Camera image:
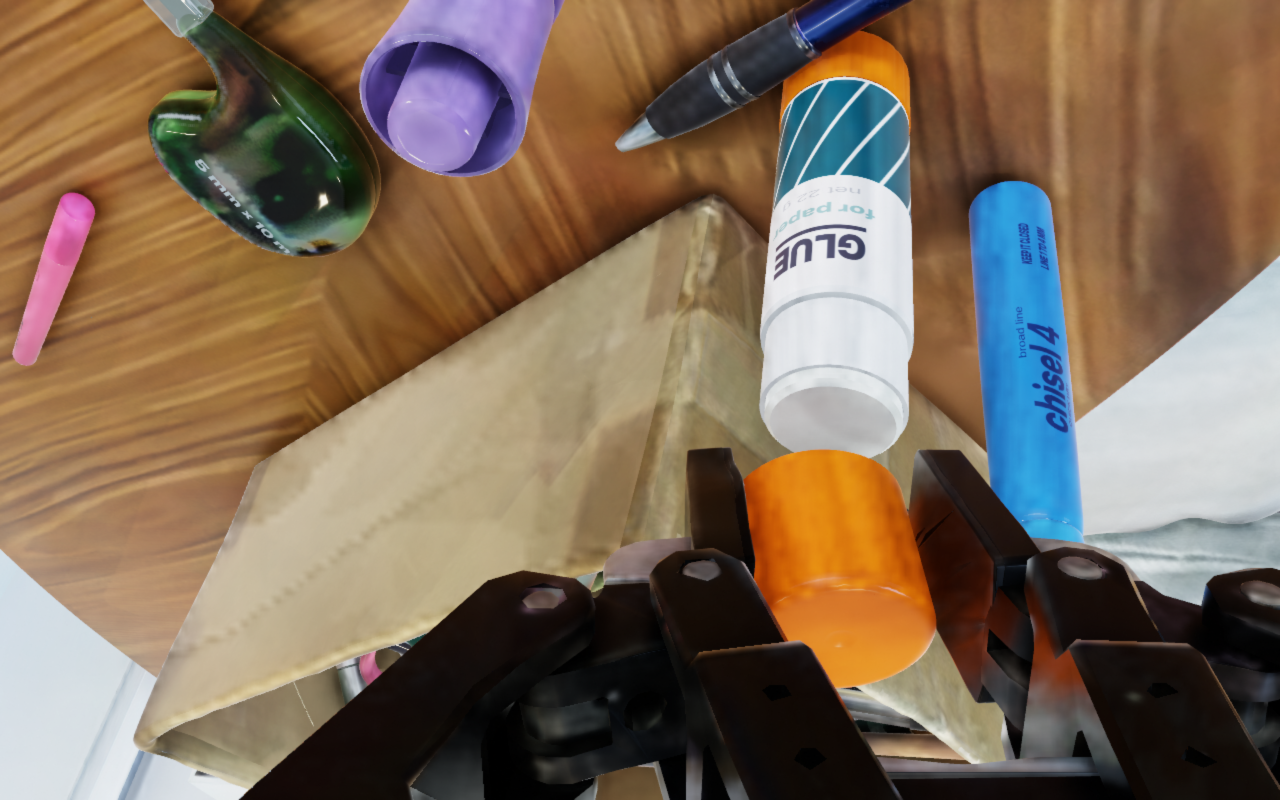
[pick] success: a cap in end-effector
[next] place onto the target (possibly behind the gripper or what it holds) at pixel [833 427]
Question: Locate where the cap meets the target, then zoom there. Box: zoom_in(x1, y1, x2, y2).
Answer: zoom_in(520, 210, 1010, 700)
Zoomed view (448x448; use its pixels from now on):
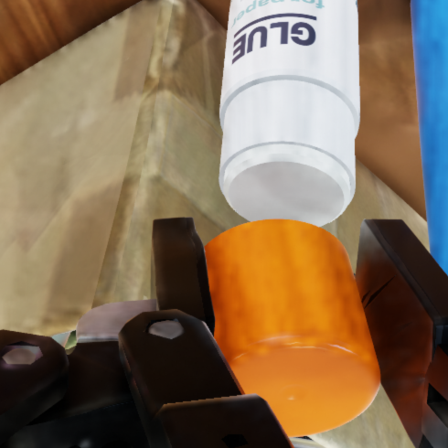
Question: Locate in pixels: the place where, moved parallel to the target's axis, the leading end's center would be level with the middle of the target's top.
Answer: x=274, y=204
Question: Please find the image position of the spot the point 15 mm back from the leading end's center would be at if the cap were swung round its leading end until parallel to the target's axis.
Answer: x=265, y=347
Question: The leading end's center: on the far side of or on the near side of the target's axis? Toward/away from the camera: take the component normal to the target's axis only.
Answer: Far side
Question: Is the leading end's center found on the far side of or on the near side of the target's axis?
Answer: Far side
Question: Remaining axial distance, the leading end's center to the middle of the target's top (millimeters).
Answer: 15.0 mm
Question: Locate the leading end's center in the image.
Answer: x=269, y=272
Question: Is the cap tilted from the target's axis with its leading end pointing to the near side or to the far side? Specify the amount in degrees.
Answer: Far side, 8°
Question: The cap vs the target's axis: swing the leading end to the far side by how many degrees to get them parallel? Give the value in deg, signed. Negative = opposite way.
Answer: -8
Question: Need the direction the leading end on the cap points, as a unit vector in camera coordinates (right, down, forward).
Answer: [0.00, -0.67, 0.74]
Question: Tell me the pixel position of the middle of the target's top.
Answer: x=286, y=198
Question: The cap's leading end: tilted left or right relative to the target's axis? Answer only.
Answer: Left
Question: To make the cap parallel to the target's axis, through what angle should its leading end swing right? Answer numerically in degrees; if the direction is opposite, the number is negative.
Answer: 10
